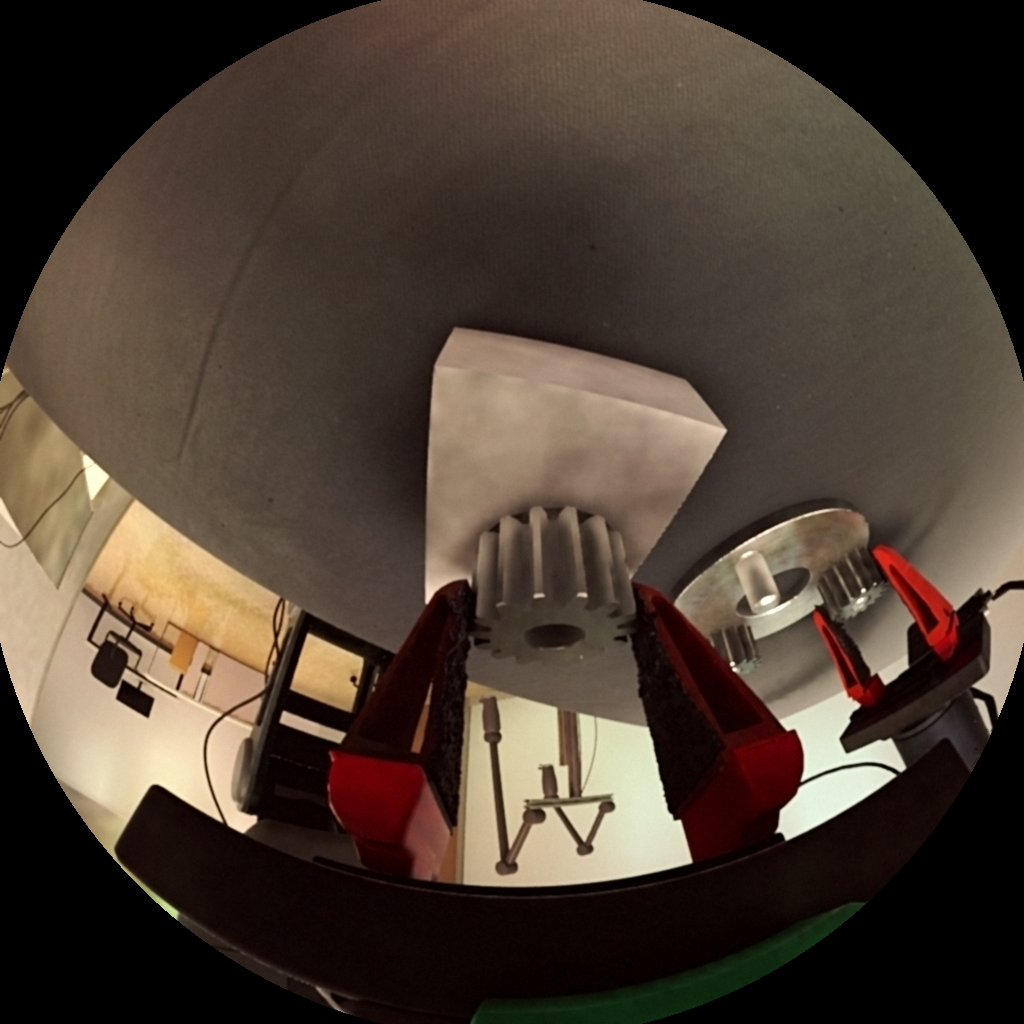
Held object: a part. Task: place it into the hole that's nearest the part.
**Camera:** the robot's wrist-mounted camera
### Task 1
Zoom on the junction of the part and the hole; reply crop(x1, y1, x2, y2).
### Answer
crop(410, 410, 670, 670)
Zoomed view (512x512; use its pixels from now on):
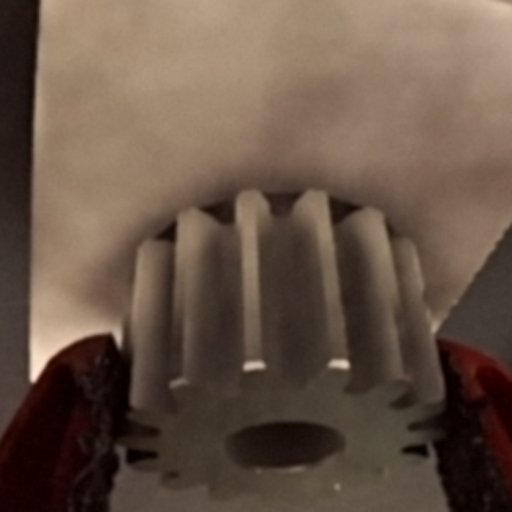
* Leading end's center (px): [274, 289]
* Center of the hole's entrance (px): [274, 294]
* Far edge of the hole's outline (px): [279, 368]
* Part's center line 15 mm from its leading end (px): [279, 379]
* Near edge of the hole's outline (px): [266, 191]
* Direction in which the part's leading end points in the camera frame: [0.02, -0.72, 0.69]
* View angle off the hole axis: 53°
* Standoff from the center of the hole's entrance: 2.6 mm
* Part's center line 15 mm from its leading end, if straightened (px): [280, 378]
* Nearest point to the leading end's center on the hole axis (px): [275, 308]
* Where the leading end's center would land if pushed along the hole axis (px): [273, 275]
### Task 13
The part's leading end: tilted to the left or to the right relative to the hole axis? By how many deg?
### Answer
0°
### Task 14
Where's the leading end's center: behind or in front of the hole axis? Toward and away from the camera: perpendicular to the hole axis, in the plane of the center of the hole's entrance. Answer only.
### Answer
In front
